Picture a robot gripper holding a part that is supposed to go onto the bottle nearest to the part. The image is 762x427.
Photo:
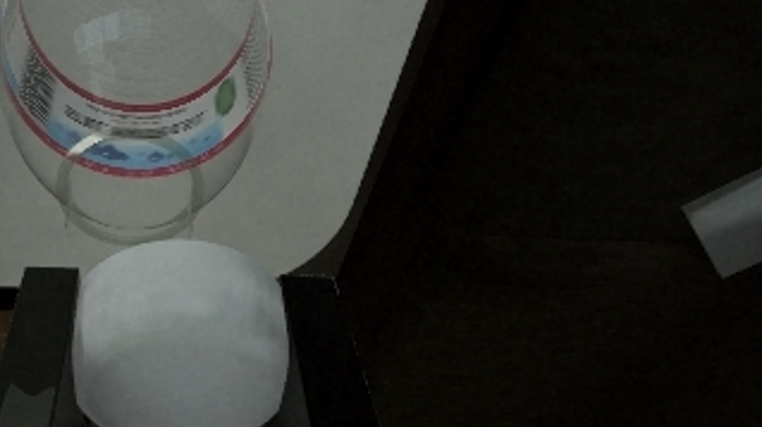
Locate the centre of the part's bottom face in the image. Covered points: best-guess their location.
[179, 319]
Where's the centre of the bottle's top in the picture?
[129, 230]
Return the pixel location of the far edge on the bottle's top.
[130, 274]
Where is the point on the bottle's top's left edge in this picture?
[65, 229]
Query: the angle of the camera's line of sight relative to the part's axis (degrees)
47
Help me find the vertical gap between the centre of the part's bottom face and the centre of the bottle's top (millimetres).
29.9
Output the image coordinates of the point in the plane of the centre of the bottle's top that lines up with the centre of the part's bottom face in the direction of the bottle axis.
[175, 179]
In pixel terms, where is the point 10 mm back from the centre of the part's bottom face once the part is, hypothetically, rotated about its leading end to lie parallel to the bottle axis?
[181, 382]
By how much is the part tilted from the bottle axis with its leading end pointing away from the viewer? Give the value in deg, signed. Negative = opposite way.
3
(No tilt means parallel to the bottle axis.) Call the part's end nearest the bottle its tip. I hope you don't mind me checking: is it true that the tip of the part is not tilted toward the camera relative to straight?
Yes
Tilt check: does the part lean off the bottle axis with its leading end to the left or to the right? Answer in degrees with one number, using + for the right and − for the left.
2
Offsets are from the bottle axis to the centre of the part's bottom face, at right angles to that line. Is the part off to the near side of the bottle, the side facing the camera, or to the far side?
near
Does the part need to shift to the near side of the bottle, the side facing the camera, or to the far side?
far
